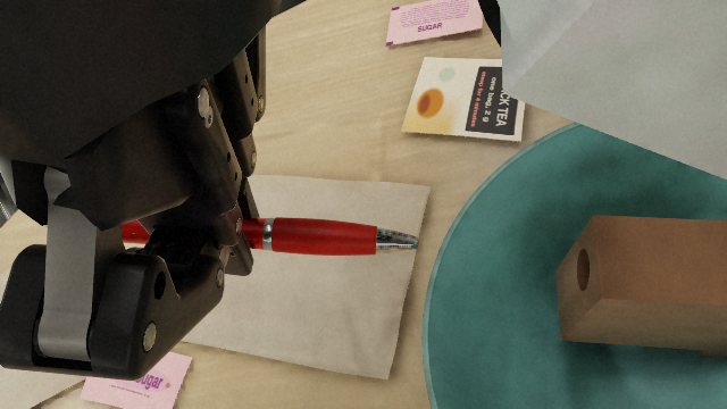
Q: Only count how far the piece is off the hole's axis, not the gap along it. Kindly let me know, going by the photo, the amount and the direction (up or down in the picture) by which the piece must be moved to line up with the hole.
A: Down, 6.2 mm

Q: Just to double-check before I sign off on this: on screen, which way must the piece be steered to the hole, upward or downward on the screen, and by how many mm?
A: Downward, 6.2 mm

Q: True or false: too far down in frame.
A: False

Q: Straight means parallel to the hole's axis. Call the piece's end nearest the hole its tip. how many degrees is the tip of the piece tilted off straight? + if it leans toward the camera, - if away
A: -2°
